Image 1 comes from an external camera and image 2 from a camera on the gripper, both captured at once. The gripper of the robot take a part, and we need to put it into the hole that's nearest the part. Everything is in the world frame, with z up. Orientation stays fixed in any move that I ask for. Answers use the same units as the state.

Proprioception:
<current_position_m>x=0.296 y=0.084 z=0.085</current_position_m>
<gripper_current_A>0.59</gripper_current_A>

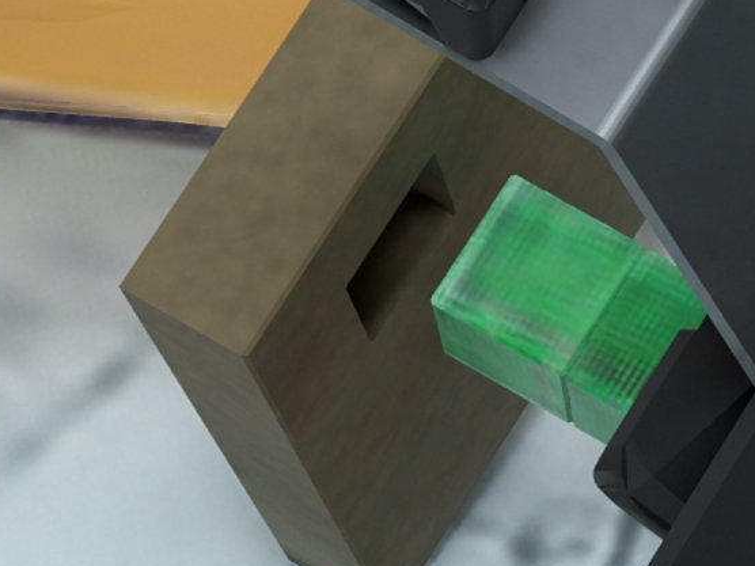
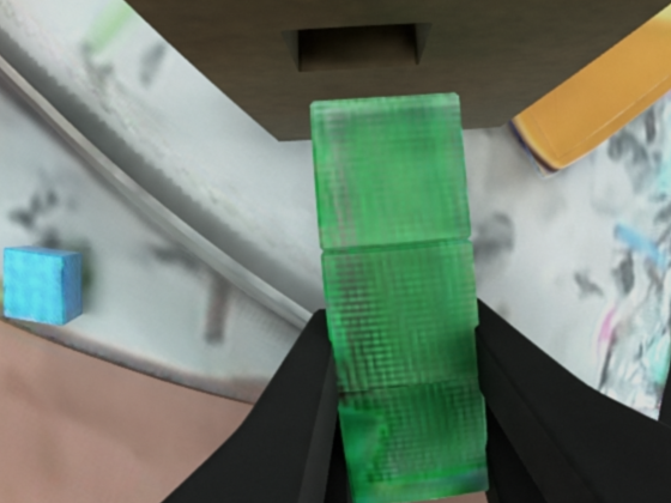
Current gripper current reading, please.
0.59 A
